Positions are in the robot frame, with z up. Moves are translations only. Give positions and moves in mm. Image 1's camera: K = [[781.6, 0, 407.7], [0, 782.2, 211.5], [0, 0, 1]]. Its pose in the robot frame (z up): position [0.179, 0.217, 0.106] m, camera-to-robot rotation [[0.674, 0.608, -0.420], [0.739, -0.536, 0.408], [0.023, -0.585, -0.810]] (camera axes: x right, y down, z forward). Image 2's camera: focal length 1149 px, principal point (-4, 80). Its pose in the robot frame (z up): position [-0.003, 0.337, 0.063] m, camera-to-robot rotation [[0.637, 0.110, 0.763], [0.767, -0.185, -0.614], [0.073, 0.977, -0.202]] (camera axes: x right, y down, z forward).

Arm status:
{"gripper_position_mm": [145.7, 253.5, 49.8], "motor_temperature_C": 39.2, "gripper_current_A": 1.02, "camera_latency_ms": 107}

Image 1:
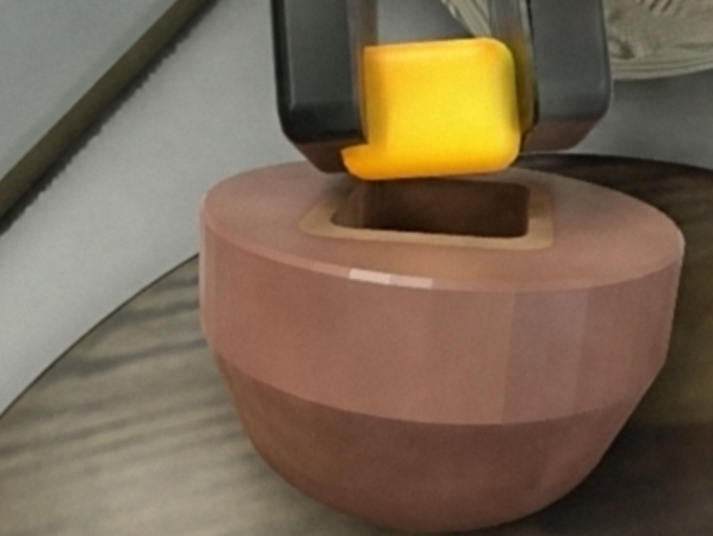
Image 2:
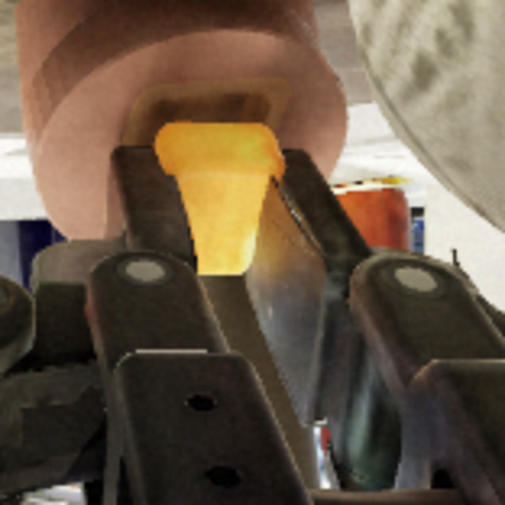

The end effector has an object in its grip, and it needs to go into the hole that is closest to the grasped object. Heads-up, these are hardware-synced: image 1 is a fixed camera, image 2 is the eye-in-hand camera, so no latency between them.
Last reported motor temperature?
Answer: 39.2 C

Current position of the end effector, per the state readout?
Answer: [145.7, 253.5, 49.8]
